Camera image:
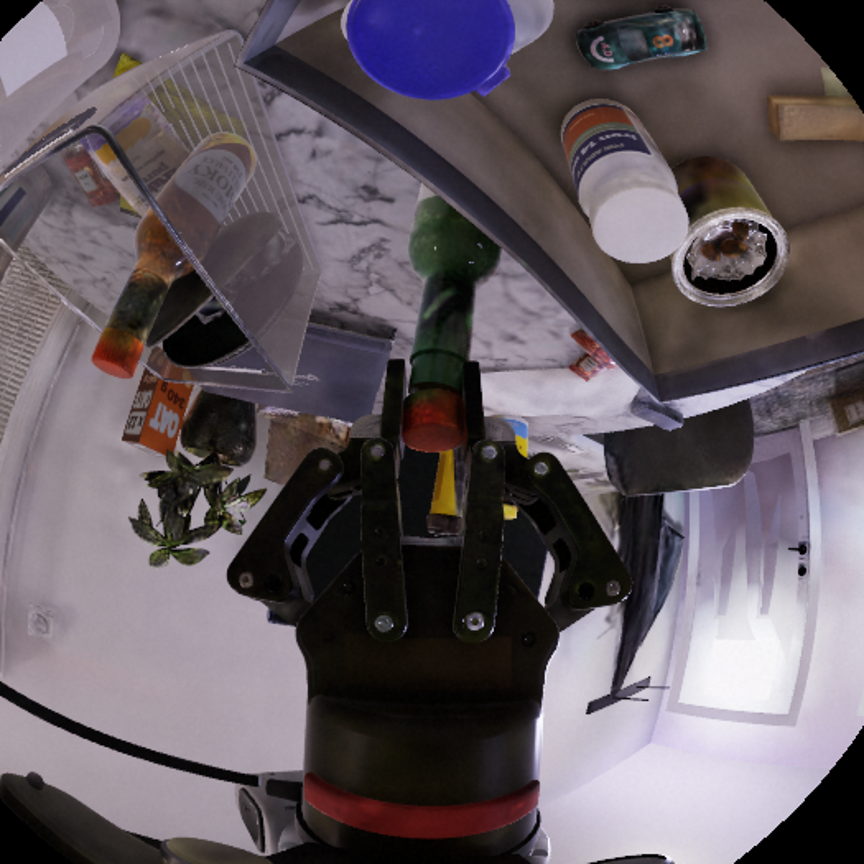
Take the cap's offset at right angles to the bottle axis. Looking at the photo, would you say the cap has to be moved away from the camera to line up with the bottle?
No

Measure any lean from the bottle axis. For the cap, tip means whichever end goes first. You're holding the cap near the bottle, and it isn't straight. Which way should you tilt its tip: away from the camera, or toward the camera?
toward

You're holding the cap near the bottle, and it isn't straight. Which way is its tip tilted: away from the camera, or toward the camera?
away

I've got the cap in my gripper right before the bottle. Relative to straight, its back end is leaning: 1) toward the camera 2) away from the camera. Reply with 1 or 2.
1

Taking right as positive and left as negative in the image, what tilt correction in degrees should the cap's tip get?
7.1°

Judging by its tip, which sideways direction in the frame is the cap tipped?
Left

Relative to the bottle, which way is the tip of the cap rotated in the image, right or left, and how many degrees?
Left, 7.1 degrees
